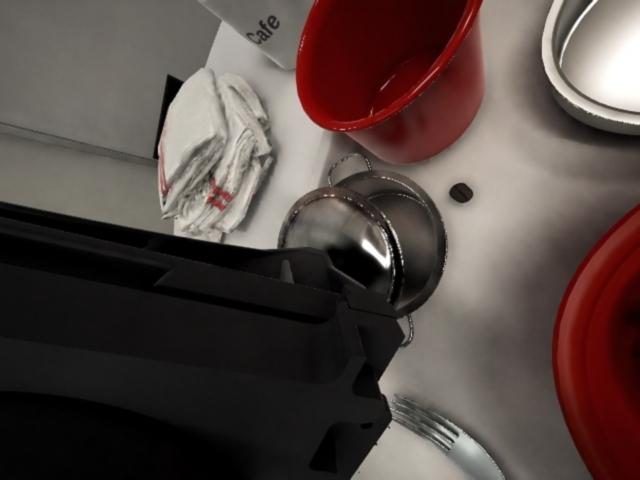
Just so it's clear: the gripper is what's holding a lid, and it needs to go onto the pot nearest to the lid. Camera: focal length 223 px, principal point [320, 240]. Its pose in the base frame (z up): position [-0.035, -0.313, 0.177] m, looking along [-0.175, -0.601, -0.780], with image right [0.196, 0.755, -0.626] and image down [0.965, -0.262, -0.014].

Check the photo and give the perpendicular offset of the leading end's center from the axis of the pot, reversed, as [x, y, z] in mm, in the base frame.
[-6.7, 18.1, 0.0]
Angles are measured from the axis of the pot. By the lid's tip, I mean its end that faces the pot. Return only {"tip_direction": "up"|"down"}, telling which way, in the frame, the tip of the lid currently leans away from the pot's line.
{"tip_direction": "up"}
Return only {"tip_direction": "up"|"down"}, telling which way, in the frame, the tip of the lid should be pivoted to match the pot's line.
{"tip_direction": "down"}
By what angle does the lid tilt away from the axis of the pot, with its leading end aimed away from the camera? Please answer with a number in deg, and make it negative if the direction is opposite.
+1
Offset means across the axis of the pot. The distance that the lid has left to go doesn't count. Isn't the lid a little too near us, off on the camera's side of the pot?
No
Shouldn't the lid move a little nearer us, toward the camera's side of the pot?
Yes
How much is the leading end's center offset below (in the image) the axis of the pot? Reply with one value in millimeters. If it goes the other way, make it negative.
+9.7
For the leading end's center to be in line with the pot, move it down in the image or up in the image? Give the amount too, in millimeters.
up, 9.7 mm
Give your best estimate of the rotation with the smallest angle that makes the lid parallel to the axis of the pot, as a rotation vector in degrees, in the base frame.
[0, -7, 0]
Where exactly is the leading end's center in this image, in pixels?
[329, 262]
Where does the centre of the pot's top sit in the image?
[362, 245]
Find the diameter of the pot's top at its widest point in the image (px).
152 px
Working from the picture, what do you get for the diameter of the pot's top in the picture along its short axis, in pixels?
140 px
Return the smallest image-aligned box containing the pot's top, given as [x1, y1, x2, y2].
[306, 169, 447, 322]
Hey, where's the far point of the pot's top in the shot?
[306, 250]
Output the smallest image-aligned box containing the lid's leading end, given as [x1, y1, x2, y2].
[283, 196, 394, 327]
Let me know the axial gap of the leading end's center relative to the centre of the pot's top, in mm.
15.3 mm
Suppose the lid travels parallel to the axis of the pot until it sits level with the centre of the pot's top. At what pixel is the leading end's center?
[342, 261]
